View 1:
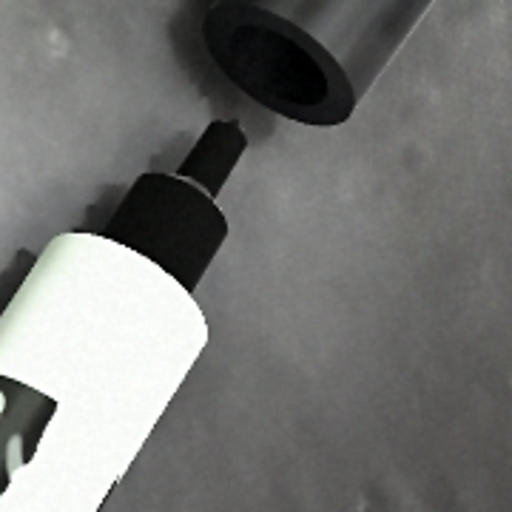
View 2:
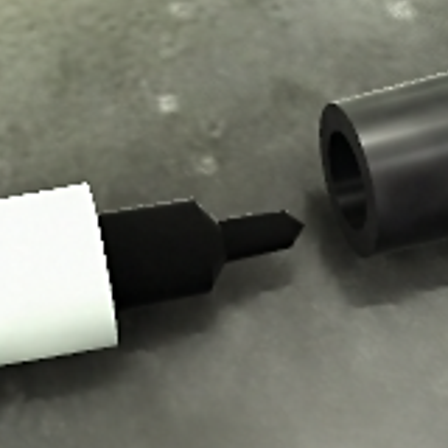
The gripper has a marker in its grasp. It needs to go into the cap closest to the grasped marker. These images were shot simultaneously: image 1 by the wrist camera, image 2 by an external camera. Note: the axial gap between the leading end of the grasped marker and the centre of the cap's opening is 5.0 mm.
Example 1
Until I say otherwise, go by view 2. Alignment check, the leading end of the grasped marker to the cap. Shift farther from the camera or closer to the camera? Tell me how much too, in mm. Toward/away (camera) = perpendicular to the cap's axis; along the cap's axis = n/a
1.3 mm closer
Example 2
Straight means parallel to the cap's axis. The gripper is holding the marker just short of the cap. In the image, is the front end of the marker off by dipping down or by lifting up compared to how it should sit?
down
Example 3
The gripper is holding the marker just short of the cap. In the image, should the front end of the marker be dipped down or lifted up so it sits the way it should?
up
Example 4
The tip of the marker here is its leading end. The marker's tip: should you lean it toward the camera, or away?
toward
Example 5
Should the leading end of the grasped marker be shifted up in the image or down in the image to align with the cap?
up
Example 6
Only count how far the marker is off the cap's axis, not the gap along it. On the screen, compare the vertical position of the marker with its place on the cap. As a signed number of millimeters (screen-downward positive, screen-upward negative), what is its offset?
+3.3 mm
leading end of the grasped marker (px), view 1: [238, 119]
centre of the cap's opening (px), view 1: [277, 65]
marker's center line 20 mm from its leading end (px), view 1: [131, 286]
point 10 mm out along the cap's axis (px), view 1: [221, 145]
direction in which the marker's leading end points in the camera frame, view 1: [0.47, -0.67, 0.58]
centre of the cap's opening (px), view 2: [346, 181]
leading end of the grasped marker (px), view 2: [305, 225]
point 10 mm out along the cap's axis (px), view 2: [252, 203]
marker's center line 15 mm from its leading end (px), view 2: [160, 253]
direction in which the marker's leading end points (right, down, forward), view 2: [0.97, -0.17, 0.15]
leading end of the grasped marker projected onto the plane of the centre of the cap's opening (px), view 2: [350, 213]
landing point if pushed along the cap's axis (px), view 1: [265, 80]
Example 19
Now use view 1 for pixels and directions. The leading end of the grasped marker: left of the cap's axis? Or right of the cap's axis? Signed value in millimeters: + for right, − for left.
-0.1
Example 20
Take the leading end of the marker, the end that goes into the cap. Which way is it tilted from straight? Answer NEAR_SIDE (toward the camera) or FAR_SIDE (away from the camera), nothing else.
FAR_SIDE
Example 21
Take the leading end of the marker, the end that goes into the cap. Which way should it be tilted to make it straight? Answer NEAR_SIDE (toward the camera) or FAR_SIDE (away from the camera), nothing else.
NEAR_SIDE
